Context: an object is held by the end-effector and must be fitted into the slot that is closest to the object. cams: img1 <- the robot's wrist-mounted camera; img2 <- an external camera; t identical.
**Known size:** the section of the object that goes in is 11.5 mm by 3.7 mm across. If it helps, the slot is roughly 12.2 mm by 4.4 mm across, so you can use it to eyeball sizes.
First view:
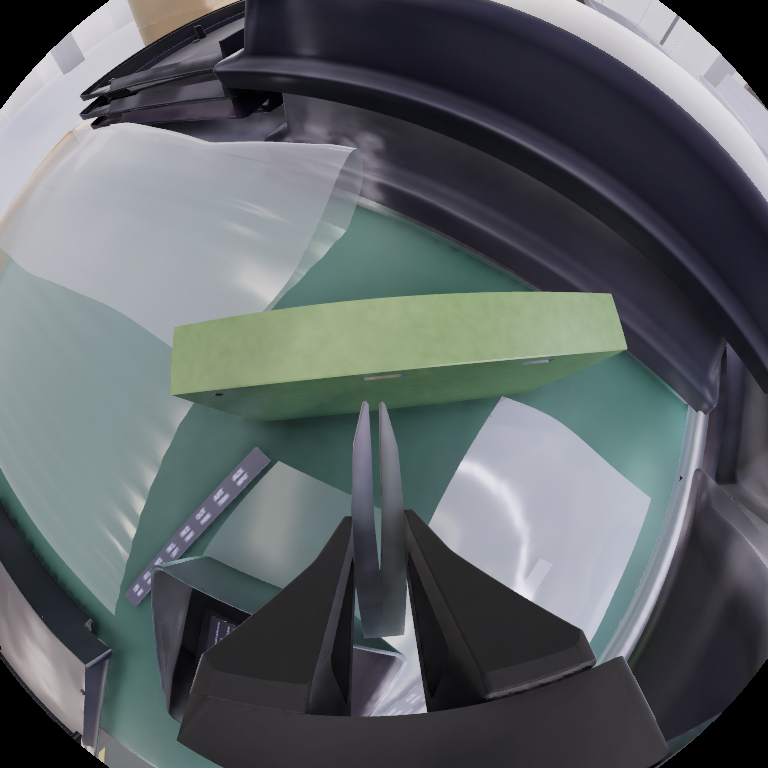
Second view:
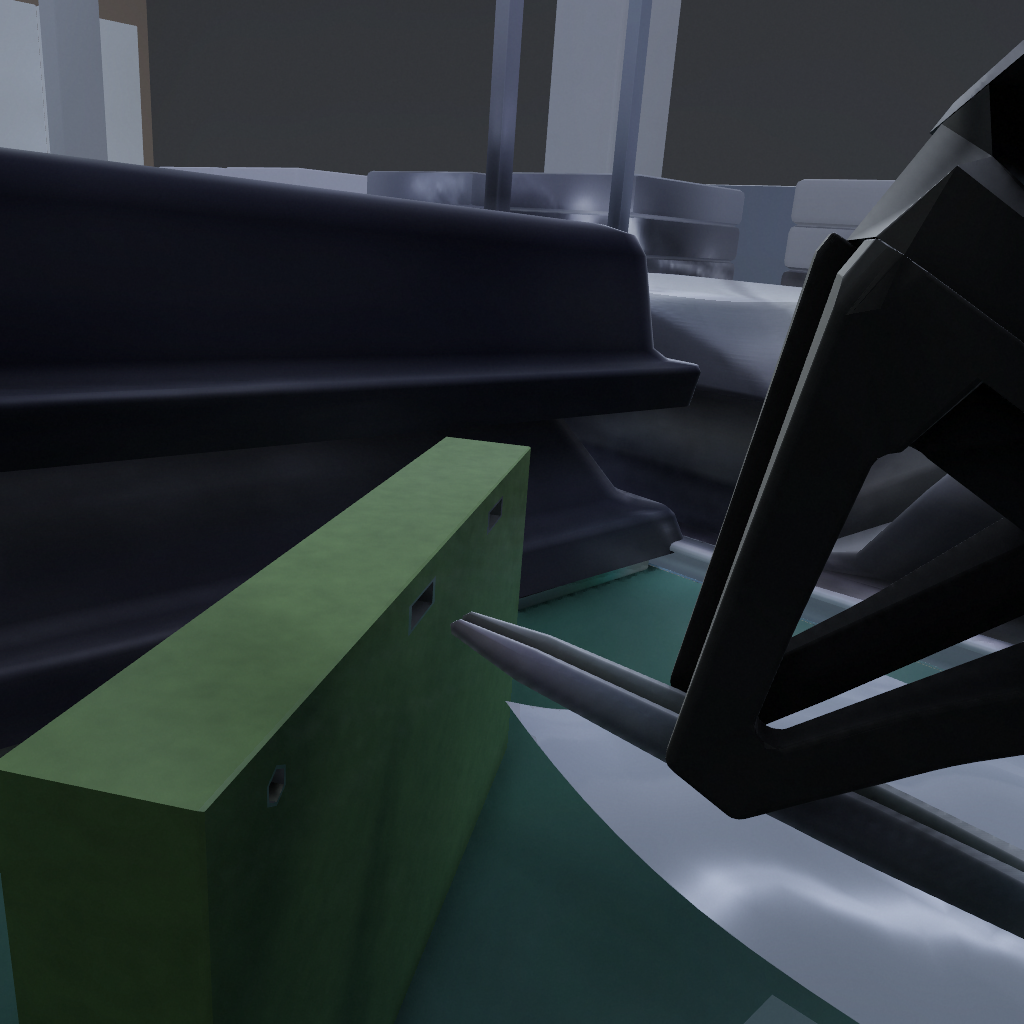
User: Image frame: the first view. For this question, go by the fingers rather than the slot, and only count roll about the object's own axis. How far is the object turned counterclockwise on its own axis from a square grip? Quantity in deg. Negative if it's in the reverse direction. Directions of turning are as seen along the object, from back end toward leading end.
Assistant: -7

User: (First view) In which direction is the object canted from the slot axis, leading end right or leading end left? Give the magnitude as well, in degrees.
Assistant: Right, 5 deg

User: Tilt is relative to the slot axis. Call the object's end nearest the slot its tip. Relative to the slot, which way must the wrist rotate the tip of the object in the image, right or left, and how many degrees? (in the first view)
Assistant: Left, 5 degrees

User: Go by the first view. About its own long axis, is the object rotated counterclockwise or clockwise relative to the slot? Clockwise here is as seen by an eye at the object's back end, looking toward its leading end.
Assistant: Clockwise

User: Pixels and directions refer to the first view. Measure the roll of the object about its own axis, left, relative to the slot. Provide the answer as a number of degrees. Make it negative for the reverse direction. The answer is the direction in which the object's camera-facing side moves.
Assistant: -6

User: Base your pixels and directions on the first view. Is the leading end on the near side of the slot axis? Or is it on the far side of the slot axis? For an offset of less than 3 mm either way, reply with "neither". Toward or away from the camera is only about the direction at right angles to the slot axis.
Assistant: neither

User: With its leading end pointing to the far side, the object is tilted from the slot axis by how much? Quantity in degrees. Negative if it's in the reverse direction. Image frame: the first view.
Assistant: -16
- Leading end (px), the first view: (373, 400)
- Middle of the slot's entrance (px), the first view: (383, 377)
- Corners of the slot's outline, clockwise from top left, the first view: (363, 377), (402, 373), (401, 376), (364, 380)
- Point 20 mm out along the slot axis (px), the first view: (390, 439)
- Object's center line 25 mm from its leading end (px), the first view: (376, 475)
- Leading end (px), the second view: (455, 619)
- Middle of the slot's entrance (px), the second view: (422, 604)
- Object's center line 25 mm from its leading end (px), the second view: (589, 684)
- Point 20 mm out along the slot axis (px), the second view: (534, 622)
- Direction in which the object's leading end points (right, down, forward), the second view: [-0.90, -0.41, 0.15]
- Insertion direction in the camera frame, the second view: [-0.97, -0.13, 0.18]
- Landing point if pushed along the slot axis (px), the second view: (415, 613)
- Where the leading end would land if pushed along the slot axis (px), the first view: (371, 378)

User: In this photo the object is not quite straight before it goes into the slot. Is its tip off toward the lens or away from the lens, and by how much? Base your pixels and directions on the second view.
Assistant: Toward the lens, 3°

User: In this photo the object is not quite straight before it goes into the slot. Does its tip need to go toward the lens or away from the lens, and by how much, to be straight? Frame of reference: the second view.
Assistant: Away from the lens, 3°

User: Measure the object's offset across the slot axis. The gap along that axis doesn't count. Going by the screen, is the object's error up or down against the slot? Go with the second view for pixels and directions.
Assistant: The error is down on the screen.

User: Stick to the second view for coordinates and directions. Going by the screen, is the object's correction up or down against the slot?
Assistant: The correction is up on the screen.
